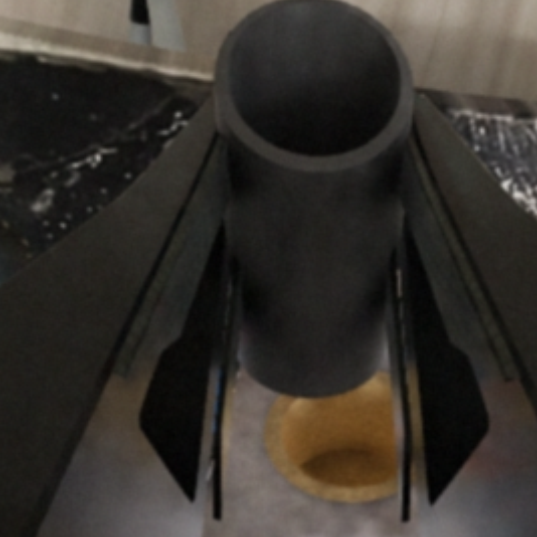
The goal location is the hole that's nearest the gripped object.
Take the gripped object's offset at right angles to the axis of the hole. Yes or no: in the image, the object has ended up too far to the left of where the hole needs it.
Yes
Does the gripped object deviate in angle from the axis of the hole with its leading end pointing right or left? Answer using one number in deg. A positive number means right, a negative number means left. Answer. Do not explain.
-1
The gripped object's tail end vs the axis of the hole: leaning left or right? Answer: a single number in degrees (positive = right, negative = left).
1
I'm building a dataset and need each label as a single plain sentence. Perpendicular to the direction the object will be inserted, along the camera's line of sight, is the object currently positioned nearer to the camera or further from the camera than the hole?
It is positioned nearer to the camera.
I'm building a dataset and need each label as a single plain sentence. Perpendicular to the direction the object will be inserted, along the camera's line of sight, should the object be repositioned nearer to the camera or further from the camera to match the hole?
It should be repositioned further from the camera.
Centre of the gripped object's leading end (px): (311, 340)
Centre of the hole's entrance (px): (352, 430)
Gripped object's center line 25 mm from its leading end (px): (312, 236)
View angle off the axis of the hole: 33°
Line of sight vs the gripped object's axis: 41°
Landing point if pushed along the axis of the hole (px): (312, 436)
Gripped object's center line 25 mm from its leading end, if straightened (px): (310, 236)
